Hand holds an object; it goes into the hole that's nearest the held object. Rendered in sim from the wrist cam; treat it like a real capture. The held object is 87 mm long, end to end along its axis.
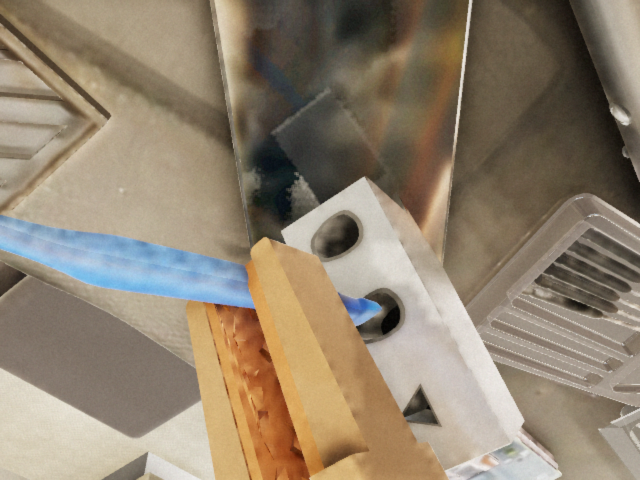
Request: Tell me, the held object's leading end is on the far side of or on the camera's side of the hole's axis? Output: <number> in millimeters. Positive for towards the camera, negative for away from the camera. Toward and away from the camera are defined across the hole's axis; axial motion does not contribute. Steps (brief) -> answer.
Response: Leading end at [370, 315], hole at [374, 316]
Gap along the axis ≈ 1.9 mm
Pushed straight in, it lands at [372, 315]
Its miss has a component of 1.9 px away from the camera
Scale that way ≈ 3.94 px/mm
Offset = 1.9 / 3.94 = 0.5 mm
=> -0.5

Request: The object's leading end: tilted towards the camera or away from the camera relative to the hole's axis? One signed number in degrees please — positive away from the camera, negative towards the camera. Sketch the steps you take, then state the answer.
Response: If it were straight, the object would be seen about 20° from end-on
It's seen about 31° from end-on
Its tail end leans 31 - 20 = 11° away from the camera, so its leading end points towards the camera
=> -11
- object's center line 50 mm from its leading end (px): [207, 283]
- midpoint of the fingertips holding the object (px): [252, 282]
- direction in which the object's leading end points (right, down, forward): [0.60, 0.22, 0.77]
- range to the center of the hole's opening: 12.0 cm
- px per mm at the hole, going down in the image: 4.2
